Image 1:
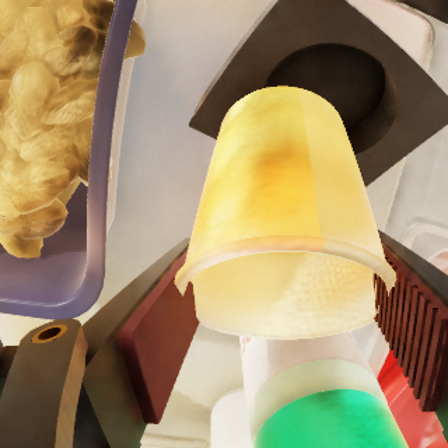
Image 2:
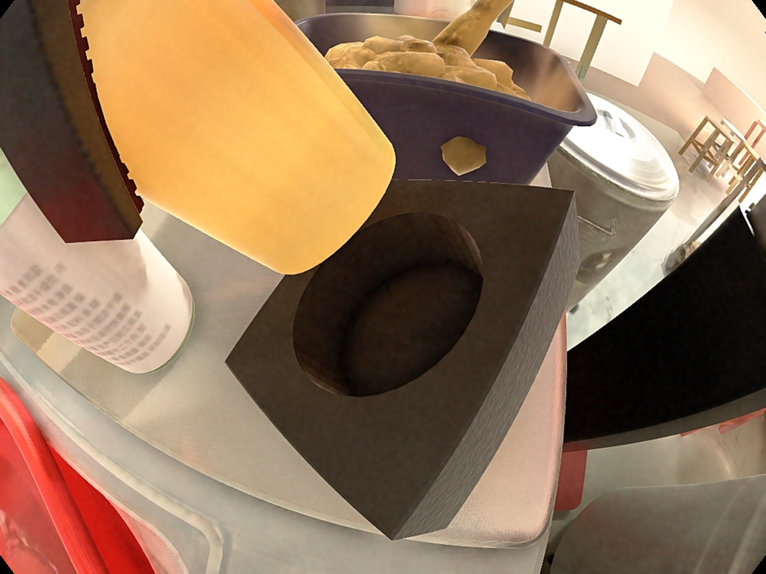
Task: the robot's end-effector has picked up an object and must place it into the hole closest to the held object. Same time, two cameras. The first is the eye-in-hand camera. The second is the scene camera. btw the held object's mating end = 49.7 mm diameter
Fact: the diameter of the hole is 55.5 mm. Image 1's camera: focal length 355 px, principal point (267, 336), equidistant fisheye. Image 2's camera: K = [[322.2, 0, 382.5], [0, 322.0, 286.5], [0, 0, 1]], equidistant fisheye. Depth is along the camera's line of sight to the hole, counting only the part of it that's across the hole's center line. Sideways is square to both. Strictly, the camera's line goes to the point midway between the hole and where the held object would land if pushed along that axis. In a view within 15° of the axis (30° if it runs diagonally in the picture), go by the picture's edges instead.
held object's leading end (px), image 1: (282, 133)
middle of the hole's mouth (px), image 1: (330, 105)
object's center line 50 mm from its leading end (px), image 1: (284, 240)
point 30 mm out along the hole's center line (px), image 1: (338, 141)
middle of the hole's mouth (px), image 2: (375, 291)
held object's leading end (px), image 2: (330, 204)
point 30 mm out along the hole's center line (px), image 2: (301, 208)
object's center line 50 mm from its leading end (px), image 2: (184, 83)
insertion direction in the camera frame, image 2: [0.48, 0.56, 0.68]
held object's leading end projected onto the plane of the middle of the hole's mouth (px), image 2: (363, 244)
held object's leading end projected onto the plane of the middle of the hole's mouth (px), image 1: (283, 113)

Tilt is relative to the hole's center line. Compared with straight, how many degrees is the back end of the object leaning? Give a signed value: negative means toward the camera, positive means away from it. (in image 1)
+9°

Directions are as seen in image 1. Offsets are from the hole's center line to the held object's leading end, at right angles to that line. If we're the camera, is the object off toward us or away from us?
away from us

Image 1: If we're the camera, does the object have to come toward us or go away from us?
toward us

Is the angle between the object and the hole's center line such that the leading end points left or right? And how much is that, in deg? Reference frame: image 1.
left, 1 deg

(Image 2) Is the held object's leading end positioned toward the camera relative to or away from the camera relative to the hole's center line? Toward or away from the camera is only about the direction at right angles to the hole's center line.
away

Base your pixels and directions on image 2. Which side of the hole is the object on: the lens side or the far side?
the far side
